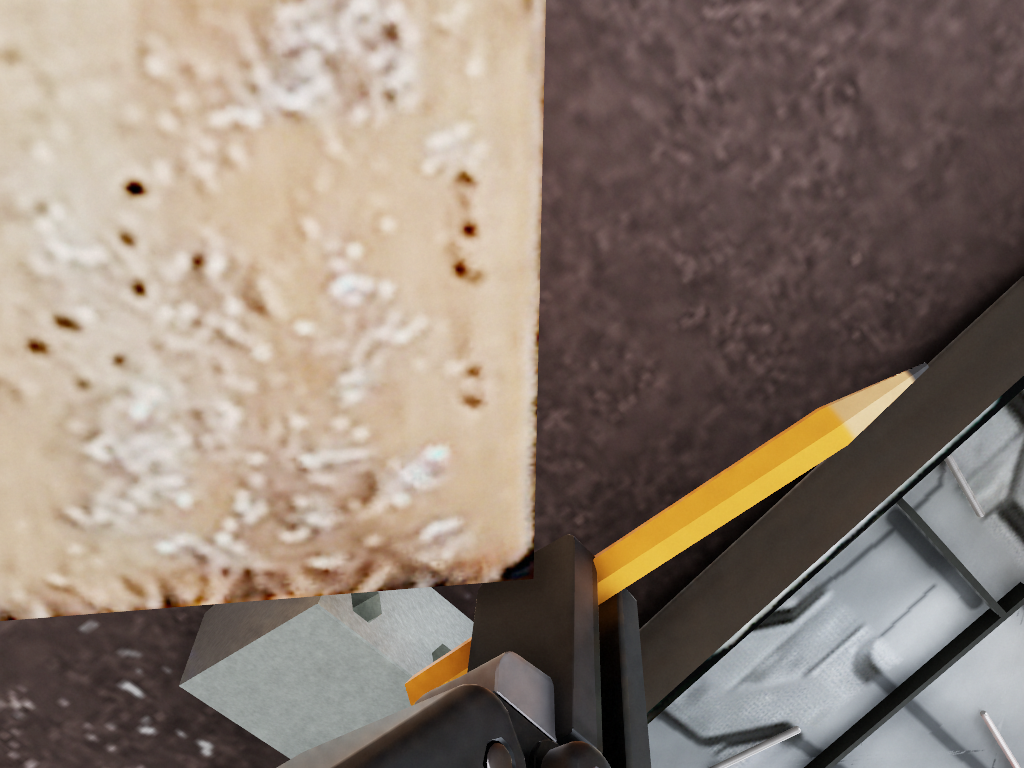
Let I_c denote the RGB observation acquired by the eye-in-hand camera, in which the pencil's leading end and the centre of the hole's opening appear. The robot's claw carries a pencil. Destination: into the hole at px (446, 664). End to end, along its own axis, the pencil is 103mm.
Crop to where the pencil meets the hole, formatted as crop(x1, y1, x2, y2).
crop(230, 478, 520, 768)
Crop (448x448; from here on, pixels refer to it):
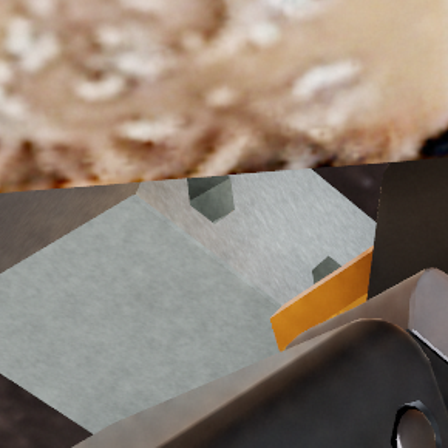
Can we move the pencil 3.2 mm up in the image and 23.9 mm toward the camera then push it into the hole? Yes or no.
No. That move goes the wrong way. Swing the pencil's tail end 6.7° down in the image and 11.8° toward the camera, pivoting on its leading end. Shift the pencil 3.2 mm up in the image and 23.9 mm away from the camera. Then push it straight in.
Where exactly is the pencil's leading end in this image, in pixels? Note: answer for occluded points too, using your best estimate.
(291, 336)
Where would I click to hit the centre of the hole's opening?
(333, 287)
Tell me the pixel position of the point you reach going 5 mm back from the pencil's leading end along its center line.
(323, 315)
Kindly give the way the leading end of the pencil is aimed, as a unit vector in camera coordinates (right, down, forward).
[-0.78, 0.58, 0.23]
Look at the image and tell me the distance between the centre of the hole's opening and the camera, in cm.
18.0 cm
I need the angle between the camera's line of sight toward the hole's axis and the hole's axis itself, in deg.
49.7°
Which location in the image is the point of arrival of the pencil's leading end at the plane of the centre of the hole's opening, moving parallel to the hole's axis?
(227, 366)
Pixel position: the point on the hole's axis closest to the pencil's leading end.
(393, 258)
